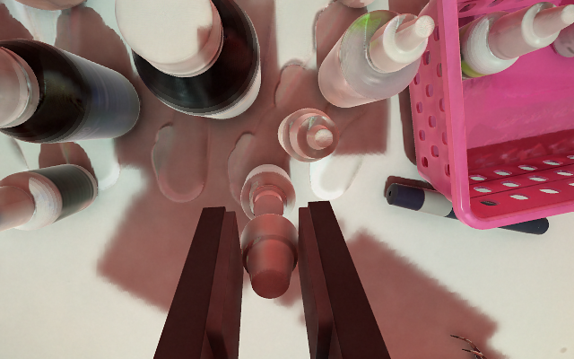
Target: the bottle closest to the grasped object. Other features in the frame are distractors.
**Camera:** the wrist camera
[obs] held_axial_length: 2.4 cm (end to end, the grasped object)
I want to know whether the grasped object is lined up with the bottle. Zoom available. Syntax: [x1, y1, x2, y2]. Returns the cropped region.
[190, 130, 360, 300]
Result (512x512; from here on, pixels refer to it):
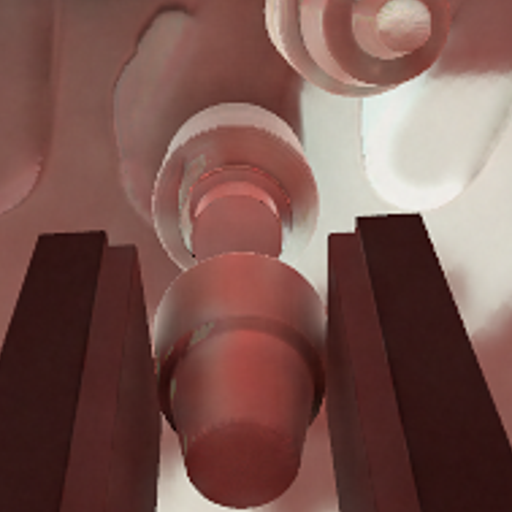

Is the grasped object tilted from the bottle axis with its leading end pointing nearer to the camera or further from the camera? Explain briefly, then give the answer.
If it were straight, the grasped object would be seen about 22° from end-on
It's seen about 30° from end-on
Its rear end leans 30 - 22 = 8° further from the camera, so its leading end points nearer to the camera
Answer: nearer
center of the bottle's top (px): x=237, y=239
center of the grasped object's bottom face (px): x=240, y=328
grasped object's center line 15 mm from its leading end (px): x=242, y=405
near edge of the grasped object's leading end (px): x=239, y=249
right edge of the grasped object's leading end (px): x=326, y=325
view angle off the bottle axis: 16 deg
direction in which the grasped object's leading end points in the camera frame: [-0.07, -0.31, 0.95]
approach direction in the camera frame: [-0.07, -0.18, 0.98]
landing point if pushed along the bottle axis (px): x=238, y=241
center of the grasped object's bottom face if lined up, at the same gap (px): x=238, y=326
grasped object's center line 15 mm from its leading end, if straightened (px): x=242, y=387
